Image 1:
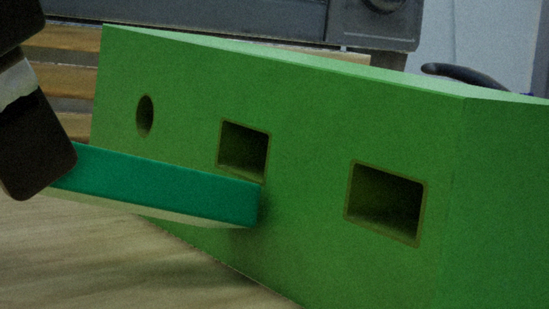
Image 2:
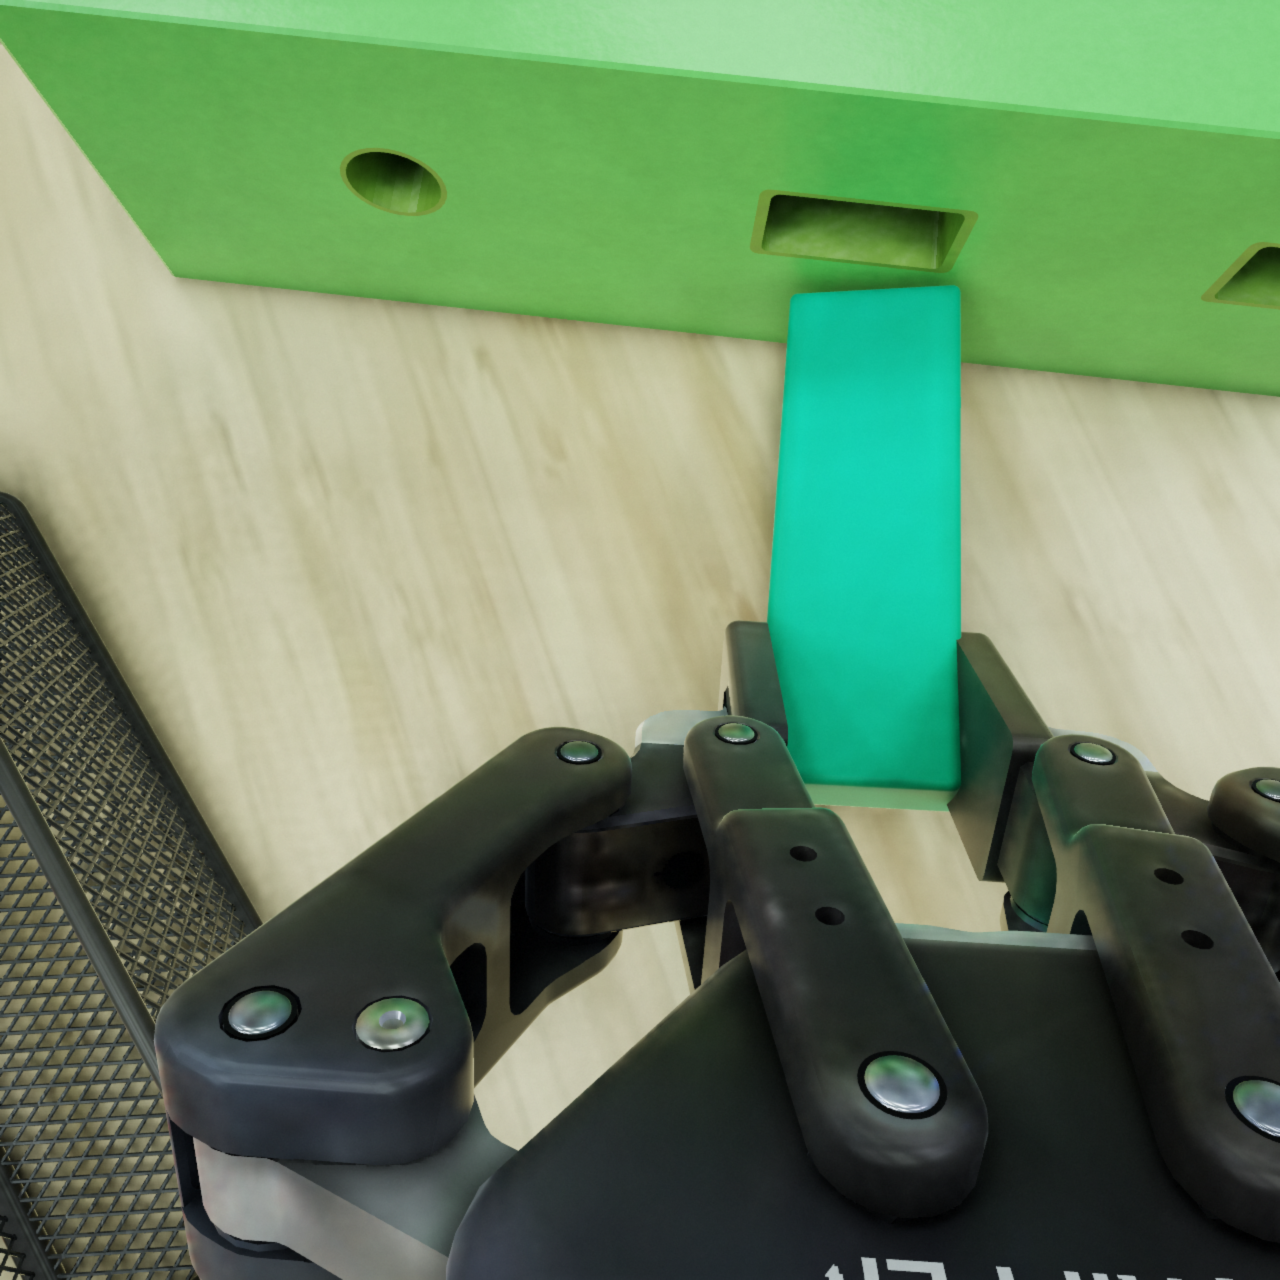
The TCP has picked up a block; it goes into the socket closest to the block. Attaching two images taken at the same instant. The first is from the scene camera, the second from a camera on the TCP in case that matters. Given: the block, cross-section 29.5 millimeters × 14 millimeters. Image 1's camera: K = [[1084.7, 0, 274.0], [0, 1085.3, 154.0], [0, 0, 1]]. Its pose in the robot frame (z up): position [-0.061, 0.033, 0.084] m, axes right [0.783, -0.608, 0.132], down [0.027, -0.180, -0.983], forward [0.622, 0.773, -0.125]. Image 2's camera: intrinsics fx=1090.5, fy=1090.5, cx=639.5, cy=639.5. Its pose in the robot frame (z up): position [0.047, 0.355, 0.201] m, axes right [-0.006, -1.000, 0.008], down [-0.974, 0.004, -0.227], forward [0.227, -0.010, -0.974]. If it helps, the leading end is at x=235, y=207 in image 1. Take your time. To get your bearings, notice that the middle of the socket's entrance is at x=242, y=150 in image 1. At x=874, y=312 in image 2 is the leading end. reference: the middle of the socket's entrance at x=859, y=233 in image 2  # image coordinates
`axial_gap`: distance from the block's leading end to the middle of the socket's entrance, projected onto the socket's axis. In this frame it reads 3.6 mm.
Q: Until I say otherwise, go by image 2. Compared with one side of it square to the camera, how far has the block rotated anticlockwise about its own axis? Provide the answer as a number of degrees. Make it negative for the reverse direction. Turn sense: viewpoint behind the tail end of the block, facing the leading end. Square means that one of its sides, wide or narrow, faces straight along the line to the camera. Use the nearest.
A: 2.2

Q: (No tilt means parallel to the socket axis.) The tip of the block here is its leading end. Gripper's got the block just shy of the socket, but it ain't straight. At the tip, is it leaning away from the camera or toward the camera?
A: Away

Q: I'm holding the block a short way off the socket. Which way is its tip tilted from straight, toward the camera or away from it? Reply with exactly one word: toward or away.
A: away

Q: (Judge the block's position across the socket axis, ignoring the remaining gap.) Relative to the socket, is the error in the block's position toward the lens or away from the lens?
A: Away from the lens

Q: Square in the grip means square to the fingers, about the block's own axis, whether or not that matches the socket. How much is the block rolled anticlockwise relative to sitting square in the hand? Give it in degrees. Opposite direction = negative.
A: 12.8

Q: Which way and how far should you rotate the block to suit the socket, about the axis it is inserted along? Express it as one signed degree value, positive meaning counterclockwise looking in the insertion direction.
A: -13.8°

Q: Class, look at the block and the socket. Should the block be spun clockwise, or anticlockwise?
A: clockwise

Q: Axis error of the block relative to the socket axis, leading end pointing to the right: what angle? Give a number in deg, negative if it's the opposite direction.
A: -1.5

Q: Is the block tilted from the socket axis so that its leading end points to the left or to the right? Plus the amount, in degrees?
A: left, 1.5°
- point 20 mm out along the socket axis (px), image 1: x=188, y=147
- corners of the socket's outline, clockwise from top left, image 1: x=222, y=119, x=269, y=134, x=262, y=183, x=216, y=165
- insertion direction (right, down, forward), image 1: [0.85, 0.05, 0.53]
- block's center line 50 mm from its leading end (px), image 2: x=865, y=557
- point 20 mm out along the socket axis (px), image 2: x=851, y=341
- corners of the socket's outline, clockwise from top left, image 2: x=772, y=193, x=967, y=214, x=939, y=269, x=760, y=250
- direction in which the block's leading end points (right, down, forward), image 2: [0.11, -0.92, 0.38]
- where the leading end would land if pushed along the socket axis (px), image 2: x=875, y=294
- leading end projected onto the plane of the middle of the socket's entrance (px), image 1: x=244, y=207
